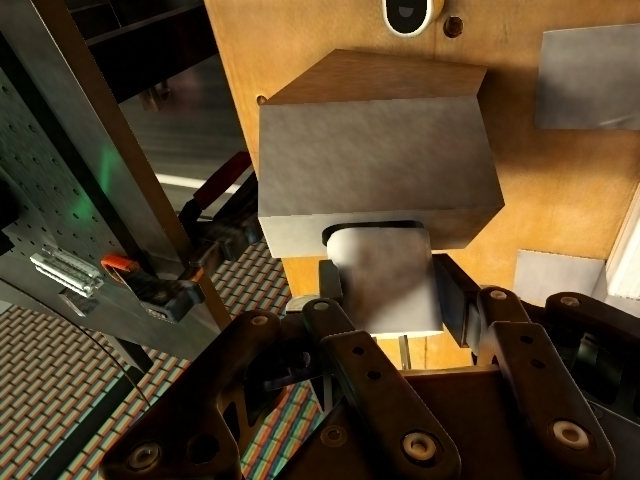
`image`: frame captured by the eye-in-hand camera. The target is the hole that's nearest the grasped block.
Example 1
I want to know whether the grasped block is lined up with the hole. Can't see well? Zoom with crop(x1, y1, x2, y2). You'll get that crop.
crop(270, 190, 510, 430)
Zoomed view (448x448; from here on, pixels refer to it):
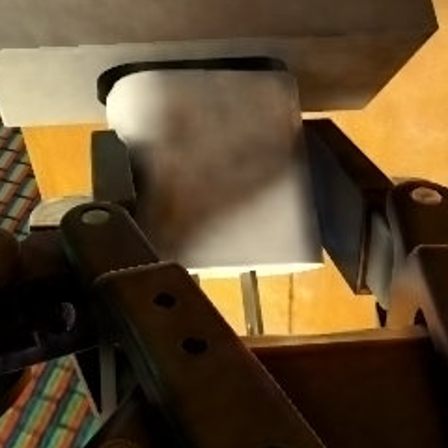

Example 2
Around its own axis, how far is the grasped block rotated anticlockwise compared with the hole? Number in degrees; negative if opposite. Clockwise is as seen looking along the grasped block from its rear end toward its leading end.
-10

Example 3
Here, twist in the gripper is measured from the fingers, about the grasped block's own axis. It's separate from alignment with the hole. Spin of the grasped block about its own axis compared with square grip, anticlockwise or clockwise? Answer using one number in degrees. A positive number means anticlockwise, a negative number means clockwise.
-10

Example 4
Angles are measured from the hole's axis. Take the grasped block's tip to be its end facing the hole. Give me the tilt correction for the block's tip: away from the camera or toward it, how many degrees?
Away from the camera, 4°

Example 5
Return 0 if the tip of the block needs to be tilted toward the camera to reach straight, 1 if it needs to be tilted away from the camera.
1

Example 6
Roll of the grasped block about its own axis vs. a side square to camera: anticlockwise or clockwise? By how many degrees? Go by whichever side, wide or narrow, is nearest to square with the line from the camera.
Clockwise, 20°
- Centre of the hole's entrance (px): (189, 85)
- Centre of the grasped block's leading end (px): (199, 90)
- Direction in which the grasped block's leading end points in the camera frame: [-0.06, -0.95, 0.32]
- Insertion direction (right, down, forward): [-0.05, -0.92, 0.39]
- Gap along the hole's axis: 2 mm
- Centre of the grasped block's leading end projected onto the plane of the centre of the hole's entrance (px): (198, 84)
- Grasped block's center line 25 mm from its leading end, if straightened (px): (211, 195)
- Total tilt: 4°
